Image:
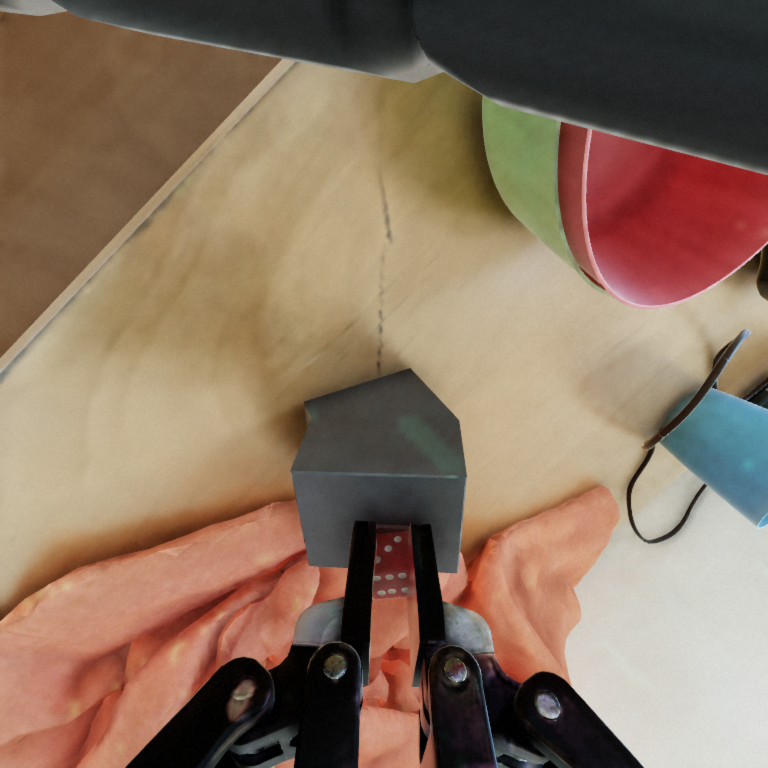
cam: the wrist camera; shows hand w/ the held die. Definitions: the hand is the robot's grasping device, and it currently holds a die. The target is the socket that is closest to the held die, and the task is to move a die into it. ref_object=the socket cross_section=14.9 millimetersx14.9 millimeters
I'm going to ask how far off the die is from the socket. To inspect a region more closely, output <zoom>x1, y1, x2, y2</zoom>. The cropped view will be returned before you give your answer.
<zoom>330, 490, 430, 590</zoom>
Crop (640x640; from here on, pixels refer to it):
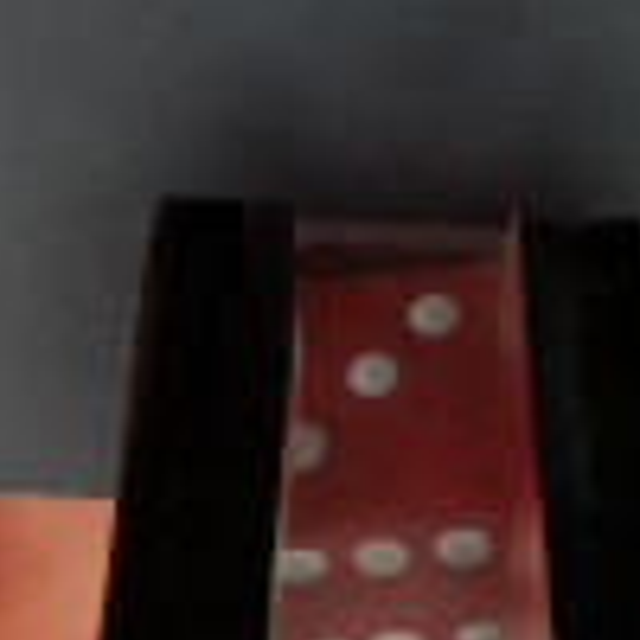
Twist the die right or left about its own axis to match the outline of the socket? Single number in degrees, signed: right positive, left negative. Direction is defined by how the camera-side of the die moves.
7
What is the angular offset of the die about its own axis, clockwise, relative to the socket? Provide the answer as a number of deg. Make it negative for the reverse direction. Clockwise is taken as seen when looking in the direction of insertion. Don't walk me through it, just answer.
-7
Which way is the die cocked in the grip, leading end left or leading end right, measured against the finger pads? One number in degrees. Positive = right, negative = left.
0
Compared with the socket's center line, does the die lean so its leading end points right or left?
left
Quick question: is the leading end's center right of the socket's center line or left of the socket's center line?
right
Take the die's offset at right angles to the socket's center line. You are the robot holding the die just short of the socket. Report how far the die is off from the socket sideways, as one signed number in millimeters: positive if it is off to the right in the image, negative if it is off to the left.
+2.6 mm
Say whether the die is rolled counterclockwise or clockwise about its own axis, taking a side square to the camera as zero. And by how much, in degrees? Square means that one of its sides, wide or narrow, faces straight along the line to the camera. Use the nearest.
counterclockwise, 8 degrees
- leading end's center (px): (387, 362)
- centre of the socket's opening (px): (340, 339)
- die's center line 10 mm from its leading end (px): (391, 529)
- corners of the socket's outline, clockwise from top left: (193, 238), (478, 249), (480, 436), (210, 424)
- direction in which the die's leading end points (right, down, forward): [0.00, -0.49, 0.87]
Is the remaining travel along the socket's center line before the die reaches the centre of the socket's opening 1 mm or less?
yes
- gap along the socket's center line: 0.9 mm
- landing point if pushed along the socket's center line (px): (389, 348)
